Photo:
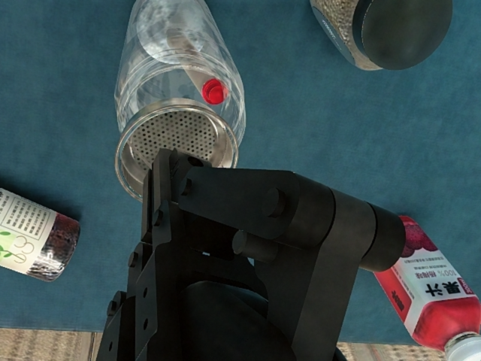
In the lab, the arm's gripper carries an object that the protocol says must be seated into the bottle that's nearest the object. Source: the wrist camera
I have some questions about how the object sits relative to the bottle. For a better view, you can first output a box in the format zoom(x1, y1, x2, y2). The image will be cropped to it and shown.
zoom(70, 0, 330, 260)
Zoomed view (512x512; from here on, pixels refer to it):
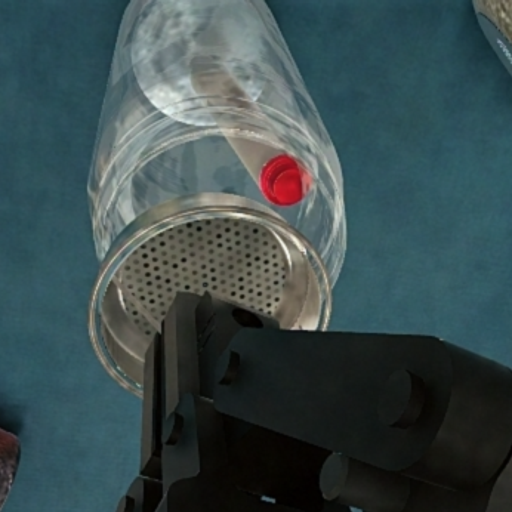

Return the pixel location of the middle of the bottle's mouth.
(224, 247)

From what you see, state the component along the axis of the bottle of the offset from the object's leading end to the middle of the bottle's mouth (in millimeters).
15.8

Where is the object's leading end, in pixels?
(205, 283)

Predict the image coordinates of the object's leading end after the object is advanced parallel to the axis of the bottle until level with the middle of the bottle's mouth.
(202, 251)

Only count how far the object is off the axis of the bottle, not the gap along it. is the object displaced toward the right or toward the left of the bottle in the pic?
toward the left

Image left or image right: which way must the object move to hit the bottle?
Image right

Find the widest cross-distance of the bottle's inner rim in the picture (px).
227

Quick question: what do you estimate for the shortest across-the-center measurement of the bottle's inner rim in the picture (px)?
205

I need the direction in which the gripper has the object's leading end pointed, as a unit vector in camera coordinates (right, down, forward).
[-0.27, -0.59, 0.76]

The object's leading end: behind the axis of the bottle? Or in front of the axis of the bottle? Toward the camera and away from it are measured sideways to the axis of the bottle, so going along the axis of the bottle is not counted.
behind

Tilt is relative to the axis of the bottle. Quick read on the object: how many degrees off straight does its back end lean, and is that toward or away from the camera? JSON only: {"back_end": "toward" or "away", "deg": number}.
{"back_end": "away", "deg": 4}

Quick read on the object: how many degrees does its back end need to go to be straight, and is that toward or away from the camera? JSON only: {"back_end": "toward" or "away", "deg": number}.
{"back_end": "toward", "deg": 4}

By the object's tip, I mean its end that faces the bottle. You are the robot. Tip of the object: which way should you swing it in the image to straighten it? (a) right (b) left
a

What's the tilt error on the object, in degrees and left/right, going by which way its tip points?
6° left
